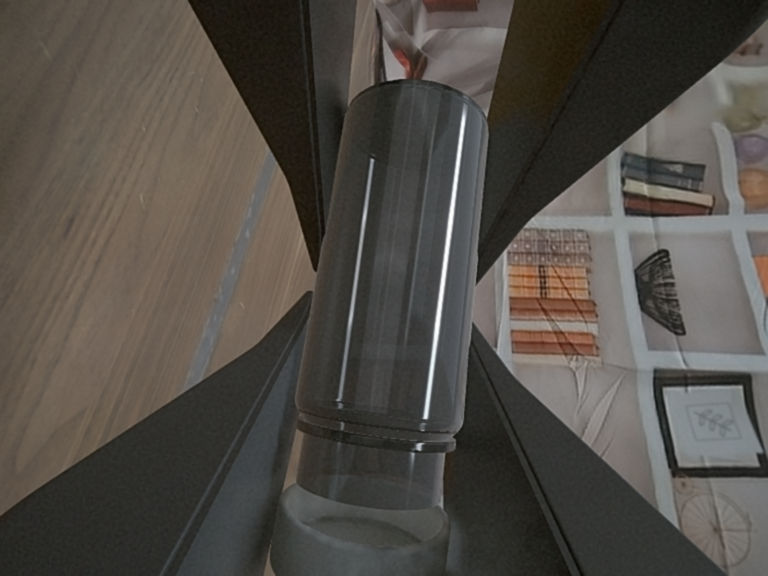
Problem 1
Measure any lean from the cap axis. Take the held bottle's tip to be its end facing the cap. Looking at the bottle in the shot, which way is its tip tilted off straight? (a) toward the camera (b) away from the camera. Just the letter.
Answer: a
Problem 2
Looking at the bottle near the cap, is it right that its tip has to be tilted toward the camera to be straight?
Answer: No
